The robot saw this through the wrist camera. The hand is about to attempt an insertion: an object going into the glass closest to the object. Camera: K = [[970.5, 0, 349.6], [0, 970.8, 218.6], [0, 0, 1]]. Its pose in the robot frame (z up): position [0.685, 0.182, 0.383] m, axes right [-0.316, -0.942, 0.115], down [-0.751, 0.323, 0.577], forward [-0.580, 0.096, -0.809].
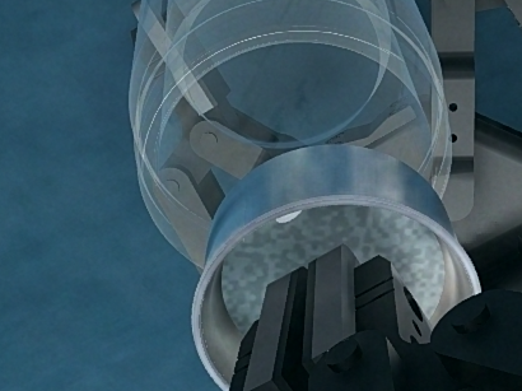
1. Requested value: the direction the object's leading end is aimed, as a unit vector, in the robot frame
[-0.07, -0.01, -1.00]

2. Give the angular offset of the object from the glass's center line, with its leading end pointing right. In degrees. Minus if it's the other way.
1.6

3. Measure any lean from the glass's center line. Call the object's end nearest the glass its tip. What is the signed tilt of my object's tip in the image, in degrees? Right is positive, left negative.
1.6°

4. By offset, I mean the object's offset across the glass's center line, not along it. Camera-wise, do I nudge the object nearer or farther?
nearer

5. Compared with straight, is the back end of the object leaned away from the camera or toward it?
Toward the camera

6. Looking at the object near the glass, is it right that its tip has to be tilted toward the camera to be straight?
Yes

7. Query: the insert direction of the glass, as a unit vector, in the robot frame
[0.00, 0.00, -1.00]

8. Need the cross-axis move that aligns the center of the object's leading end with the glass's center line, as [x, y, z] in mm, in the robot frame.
[13.1, 1.0, 0.0]

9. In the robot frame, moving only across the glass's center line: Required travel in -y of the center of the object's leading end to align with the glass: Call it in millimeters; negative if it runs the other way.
-1.0
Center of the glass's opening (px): [298, 171]
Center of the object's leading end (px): [330, 253]
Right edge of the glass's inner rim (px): [435, 150]
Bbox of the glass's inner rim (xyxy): [157, 44, 434, 279]
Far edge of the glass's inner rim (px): [315, 278]
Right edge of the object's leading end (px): [452, 236]
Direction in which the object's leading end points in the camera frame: [-0.08, -0.52, 0.85]
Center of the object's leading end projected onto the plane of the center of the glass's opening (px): [325, 219]
